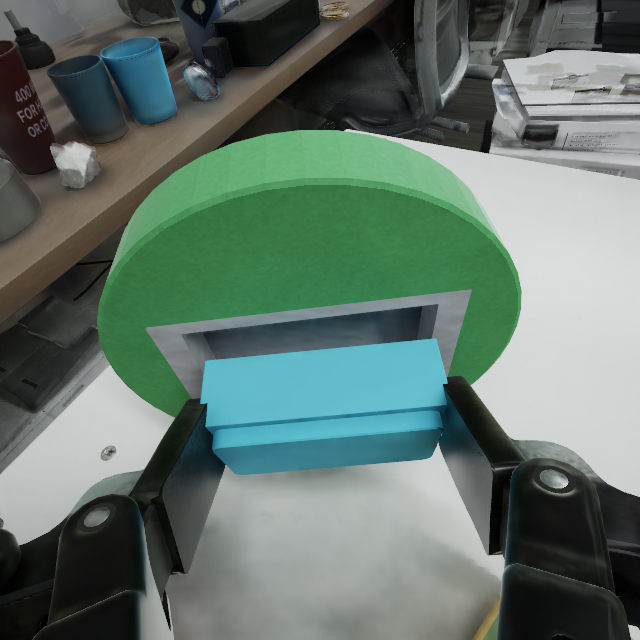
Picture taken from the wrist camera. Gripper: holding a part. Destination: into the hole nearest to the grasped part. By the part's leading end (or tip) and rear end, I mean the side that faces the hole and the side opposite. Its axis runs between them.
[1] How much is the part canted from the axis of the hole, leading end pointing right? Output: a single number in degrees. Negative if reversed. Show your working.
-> Leading end at (323, 375)
20 mm back along its center line: (328, 440)
If it were straight, that would be at (330, 438)
The difference has a component of 1.8 px left
At about 3.64 px/mm, that's 1.8 / 3.64 = 0.5 mm
Its rear end leans asin(0.5 / 20) = 1° that way, so its leading end points right
Answer: 1

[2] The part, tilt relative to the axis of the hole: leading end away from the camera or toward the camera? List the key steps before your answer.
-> Leading end at (323, 375)
20 mm back along its center line: (328, 440)
If it were straight, that would be at (330, 438)
The difference has a component of 2.5 px away from the camera
At about 1.51 px/mm, that's 2.5 / 1.51 = 1.7 mm
Its rear end leans asin(1.7 / 20) = 5° that way, so its leading end points toward the camera
Answer: Toward

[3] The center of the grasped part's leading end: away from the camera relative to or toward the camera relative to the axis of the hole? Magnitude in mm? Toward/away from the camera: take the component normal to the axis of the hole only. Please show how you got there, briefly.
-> Leading end at (323, 375), hole at (315, 358)
Gap along the axis ≈ 3.6 mm
Pushed straight in, it lands at (322, 366)
Its miss has a component of 8.3 px away from the camera
Scale that way ≈ 1.83 px/mm
Offset = 8.3 / 1.83 = 4.5 mm
Answer: 4.5 mm away

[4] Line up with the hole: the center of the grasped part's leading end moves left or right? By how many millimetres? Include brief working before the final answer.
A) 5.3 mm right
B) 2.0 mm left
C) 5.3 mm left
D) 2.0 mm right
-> Leading end at (323, 375), hole at (315, 358)
Gap along the axis ≈ 3.6 mm
Pushed straight in, it lands at (322, 366)
Its miss has a component of 6.4 px right
Scale that way ≈ 3.27 px/mm
Offset = 6.4 / 3.27 = 2.0 mm
Answer: B

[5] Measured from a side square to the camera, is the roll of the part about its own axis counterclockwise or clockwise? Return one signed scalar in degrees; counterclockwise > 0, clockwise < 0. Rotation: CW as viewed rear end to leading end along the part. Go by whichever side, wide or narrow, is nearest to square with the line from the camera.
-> 3
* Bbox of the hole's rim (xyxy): [180, 303, 438, 401]
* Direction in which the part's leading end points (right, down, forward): [-0.06, -0.82, 0.57]
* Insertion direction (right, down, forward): [-0.08, -0.77, 0.64]
